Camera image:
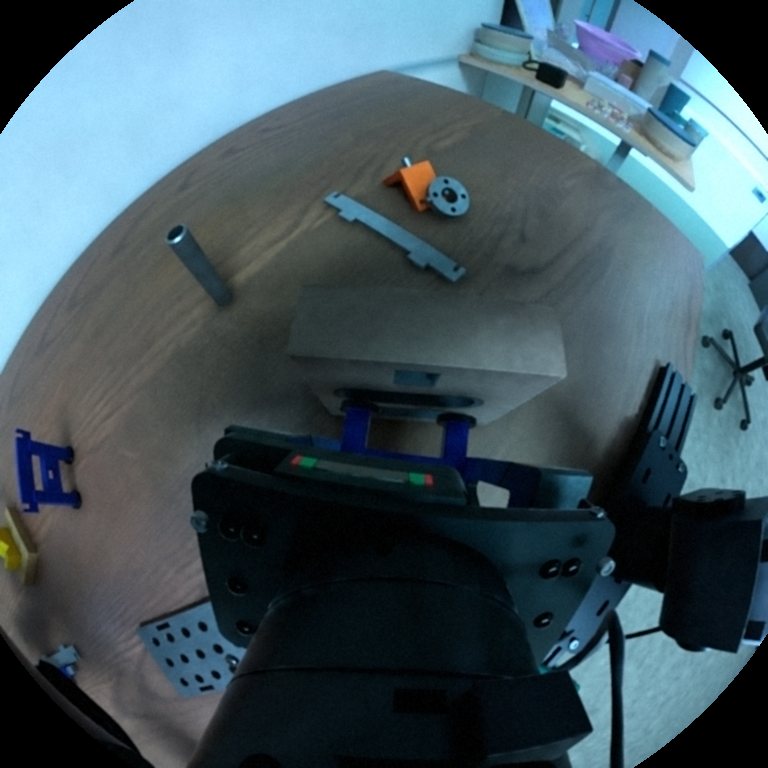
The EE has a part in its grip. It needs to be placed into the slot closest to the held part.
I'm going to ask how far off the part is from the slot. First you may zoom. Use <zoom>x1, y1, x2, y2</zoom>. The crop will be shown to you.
<zoom>280, 250, 580, 550</zoom>
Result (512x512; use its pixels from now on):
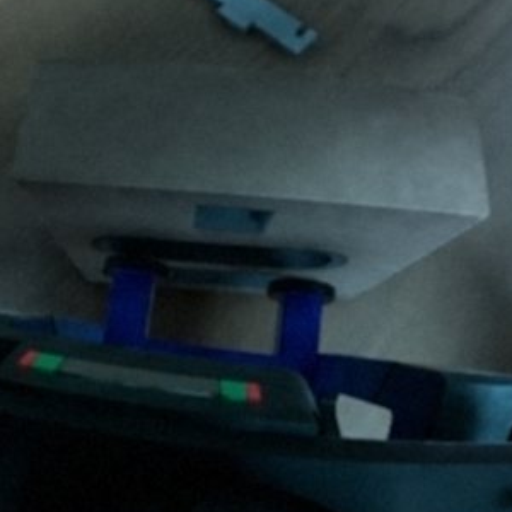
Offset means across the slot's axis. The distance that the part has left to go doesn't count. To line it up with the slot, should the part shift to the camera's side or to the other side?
the other side
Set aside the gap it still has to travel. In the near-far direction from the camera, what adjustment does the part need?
Move it farther from the camera.
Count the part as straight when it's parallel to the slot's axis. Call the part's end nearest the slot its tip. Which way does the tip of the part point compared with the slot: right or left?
Right
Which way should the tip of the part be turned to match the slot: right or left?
Left
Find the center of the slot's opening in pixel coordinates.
x=220, y=254
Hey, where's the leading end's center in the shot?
x=220, y=276
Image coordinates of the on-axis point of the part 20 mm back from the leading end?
x=211, y=339
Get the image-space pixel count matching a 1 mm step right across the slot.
3.0
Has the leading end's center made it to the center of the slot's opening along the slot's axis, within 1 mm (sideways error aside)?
no
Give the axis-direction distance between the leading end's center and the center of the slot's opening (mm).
10.1 mm
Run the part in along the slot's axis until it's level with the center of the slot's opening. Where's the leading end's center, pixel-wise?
x=221, y=245
